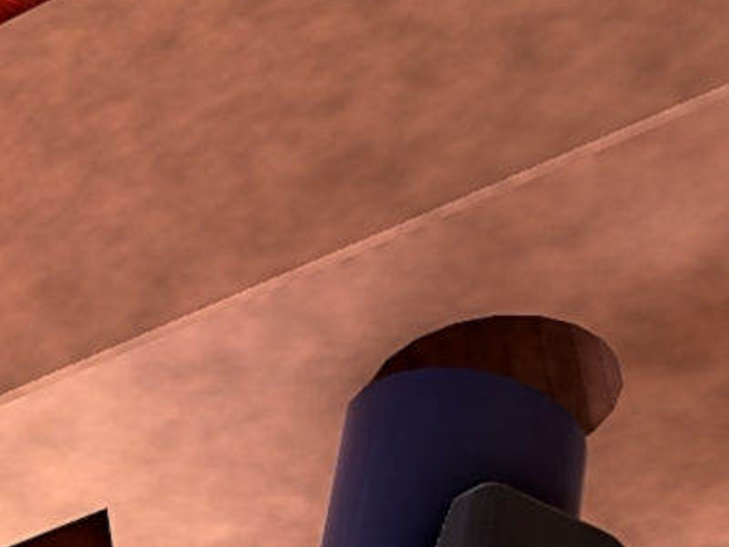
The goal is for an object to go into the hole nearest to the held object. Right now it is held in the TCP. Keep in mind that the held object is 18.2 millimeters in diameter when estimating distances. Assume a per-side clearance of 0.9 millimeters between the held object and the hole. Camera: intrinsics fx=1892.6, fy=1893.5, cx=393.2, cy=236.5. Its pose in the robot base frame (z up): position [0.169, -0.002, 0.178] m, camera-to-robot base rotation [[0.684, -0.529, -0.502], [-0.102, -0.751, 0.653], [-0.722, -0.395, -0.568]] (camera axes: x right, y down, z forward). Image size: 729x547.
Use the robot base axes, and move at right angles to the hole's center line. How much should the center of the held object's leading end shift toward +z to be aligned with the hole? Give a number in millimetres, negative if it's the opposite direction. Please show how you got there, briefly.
Move to the right ≈ 2.7 mm, along [0.77, 0.00, -0.63]
Move further from the camera ≈ 2.5 mm, along [-0.63, 0.00, -0.77]
z: 2.7 × -0.63 + 2.5 × -0.77 = -3.6 mm
Final answer: -3.6

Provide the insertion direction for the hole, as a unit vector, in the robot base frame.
[0.00, 1.00, 0.00]

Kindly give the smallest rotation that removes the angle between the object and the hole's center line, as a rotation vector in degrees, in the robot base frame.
[9, 0, 11]

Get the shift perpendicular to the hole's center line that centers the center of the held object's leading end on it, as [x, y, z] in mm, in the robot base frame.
[0.5, 0.0, -3.6]

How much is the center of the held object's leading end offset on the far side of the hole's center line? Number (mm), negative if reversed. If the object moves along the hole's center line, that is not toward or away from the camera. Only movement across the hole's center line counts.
-2.5

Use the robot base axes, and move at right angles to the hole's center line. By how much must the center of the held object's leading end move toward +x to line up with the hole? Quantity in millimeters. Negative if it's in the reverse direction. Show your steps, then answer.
Move to the right ≈ 2.7 mm, along [0.77, 0.00, -0.63]
Move further from the camera ≈ 2.5 mm, along [-0.63, 0.00, -0.77]
x: 2.7 × 0.77 + 2.5 × -0.63 = 0.5 mm
Final answer: 0.5

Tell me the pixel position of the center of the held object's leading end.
[464, 439]

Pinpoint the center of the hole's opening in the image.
[493, 397]

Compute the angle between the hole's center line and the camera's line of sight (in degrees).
54°

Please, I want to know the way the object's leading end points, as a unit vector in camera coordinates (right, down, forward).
[0.15, -0.77, 0.63]

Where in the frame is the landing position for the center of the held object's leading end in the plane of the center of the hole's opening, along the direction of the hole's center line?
[456, 383]

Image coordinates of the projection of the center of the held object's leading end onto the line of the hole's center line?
[503, 452]

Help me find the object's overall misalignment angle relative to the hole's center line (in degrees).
15°
